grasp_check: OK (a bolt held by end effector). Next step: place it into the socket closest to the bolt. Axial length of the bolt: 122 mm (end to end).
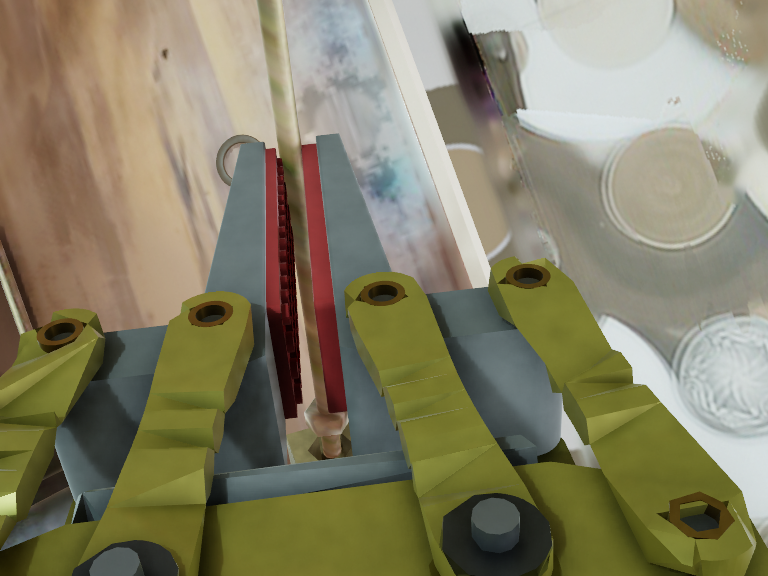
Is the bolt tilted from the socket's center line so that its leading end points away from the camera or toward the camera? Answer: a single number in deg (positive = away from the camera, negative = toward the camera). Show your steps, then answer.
Leading end at (332, 451)
50 mm back along its center line: (310, 290)
If it were straight, that would be at (304, 278)
The difference has a component of 12.0 px toward the camera
At about 2.32 px/mm, that's 12.0 / 2.32 = 5.2 mm
Its tail end leans asin(5.2 / 50) = 6° that way, so its leading end points away from the camera
Answer: 6
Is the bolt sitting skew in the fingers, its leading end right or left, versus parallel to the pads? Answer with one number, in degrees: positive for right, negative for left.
0
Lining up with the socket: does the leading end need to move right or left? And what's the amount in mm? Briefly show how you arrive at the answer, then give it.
Leading end at (332, 451), socket at (330, 447)
Gap along the axis ≈ 1.4 mm
Pushed straight in, it lands at (333, 455)
Its miss has a component of 1.1 px right
Scale that way ≈ 4.02 px/mm
Offset = 1.1 / 4.02 = 0.3 mm
Answer: Left, 0.3 mm
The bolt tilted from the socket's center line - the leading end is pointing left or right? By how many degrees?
Left, 1°
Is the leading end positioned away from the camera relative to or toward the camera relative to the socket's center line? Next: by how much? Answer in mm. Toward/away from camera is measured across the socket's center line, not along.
Toward, 3.4 mm
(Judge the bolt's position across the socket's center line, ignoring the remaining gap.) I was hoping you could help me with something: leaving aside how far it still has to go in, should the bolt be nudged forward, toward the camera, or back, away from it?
back
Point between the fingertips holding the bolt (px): (297, 198)
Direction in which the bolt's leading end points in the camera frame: [0.06, 0.80, 0.60]
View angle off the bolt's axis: 44°
